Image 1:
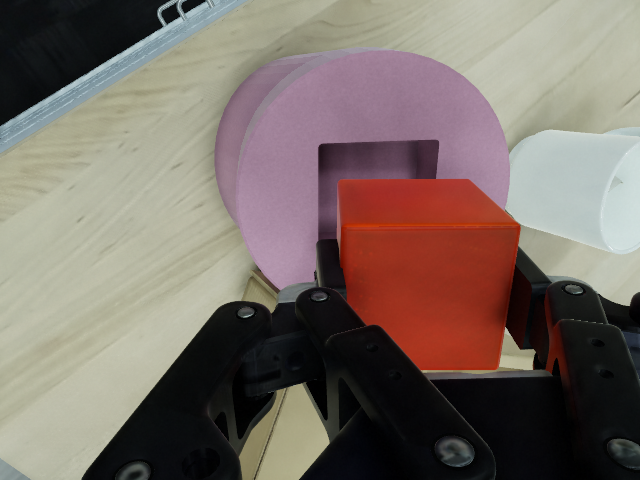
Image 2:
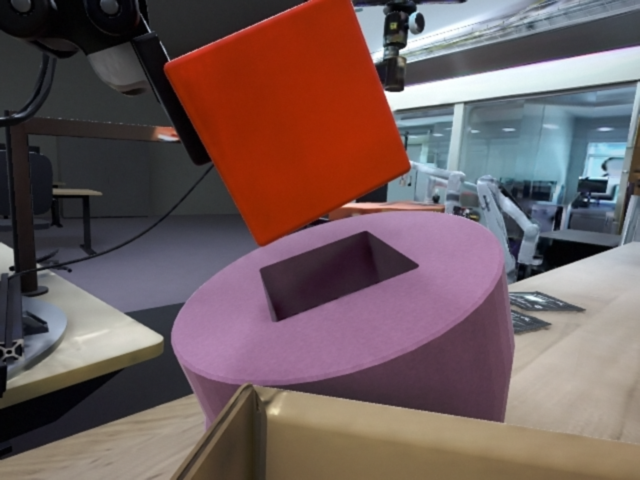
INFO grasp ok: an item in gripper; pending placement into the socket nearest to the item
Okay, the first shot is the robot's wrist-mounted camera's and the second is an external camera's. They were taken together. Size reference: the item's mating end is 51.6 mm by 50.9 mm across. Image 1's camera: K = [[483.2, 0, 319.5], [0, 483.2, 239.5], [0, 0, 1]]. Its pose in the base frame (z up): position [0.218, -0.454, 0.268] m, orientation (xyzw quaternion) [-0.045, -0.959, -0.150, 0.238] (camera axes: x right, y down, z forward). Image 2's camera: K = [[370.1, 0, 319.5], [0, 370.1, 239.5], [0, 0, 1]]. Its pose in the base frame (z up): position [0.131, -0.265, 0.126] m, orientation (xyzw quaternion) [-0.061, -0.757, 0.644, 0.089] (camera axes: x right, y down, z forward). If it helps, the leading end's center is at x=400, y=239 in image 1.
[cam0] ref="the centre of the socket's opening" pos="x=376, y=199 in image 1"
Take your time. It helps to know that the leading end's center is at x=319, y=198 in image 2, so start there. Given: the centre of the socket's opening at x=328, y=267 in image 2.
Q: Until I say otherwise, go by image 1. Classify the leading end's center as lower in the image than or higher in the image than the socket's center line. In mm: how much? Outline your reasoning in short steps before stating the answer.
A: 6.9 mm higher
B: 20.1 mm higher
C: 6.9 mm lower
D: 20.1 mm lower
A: Leading end at x=400, y=239, socket at x=376, y=199
Gap along the axis ≈ 29.2 mm
Pushed straight in, it lands at x=382, y=213
Its miss has a component of 14.4 px toward the bottom of the picture
Scale that way ≈ 2.08 px/mm
Offset = 14.4 / 2.08 = 6.9 mm
Answer: C

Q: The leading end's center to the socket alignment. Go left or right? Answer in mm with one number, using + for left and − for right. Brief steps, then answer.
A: Leading end at x=400, y=239, socket at x=376, y=199
Gap along the axis ≈ 29.2 mm
Pushed straight in, it lands at x=382, y=213
Its miss has a component of 6.4 px right
Scale that way ≈ 2.16 px/mm
Offset = 6.4 / 2.16 = 3.0 mm
Answer: 3.0

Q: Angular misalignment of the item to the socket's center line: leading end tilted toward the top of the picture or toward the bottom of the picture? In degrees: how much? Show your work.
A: Leading end at x=400, y=239
50 mm back along its center line: x=422, y=300
If it were straight, that would be at x=444, y=305
The difference has a component of 5.2 px toward the top of the picture
At about 2.82 px/mm, that's 5.2 / 2.82 = 1.8 mm
Its rear end leans asin(1.8 / 50) = 2° that way, so its leading end points toward the bottom of the picture
Answer: Down, 2°

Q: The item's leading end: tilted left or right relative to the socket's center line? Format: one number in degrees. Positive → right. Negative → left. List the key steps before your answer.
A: Leading end at x=400, y=239
50 mm back along its center line: x=422, y=300
If it were straight, that would be at x=444, y=305
The difference has a component of 22.7 px left
At about 3.15 px/mm, that's 22.7 / 3.15 = 7.2 mm
Its rear end leans asin(7.2 / 50) = 8° that way, so its leading end points right
Answer: 8
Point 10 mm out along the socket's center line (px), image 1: x=382, y=207
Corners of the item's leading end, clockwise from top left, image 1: x=336, y=178, x=471, y=177, x=458, y=295, x=336, y=295
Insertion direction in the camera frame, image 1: [-0.13, -0.40, 0.91]
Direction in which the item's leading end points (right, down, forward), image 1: [0.02, -0.37, 0.93]
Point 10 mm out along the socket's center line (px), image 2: x=321, y=245
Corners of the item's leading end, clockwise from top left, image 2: x=250, y=219, x=358, y=164, x=414, y=170, x=260, y=250
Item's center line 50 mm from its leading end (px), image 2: x=253, y=57
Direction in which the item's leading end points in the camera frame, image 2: [0.41, 0.86, 0.30]
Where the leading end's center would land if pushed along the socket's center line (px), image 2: x=340, y=271
